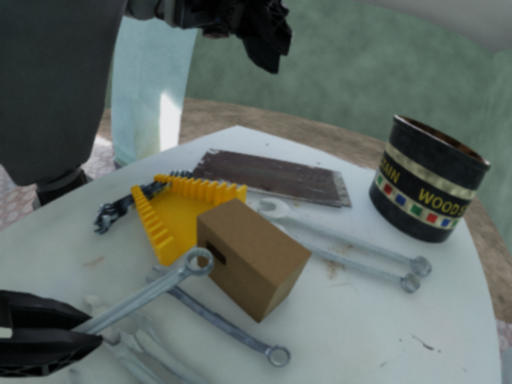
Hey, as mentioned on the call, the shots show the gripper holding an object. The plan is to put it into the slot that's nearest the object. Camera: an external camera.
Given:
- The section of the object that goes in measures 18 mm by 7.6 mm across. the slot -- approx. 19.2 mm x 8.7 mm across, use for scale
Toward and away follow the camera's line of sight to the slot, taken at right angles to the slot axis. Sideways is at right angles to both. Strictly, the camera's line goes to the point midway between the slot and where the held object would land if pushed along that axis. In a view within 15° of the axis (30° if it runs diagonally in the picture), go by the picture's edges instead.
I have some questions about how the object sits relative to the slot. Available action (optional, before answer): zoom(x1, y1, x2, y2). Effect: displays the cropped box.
zoom(120, 200, 270, 350)
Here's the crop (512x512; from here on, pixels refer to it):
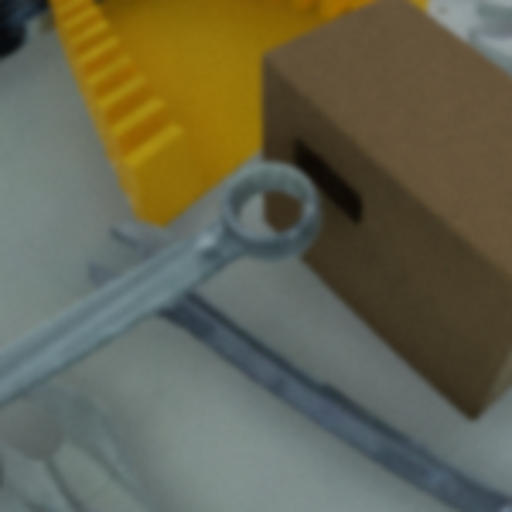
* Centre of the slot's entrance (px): (326, 180)
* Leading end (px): (311, 186)
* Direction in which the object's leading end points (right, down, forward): [0.72, -0.41, 0.56]
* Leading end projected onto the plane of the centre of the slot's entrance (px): (324, 178)
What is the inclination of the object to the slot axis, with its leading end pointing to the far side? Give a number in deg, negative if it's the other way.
-8.5
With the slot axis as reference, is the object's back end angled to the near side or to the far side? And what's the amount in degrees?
8.5° to the far side
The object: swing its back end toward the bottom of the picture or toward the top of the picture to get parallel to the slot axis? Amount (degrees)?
1.5° up
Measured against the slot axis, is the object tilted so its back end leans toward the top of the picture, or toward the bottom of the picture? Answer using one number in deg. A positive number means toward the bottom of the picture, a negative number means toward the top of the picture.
+1.5
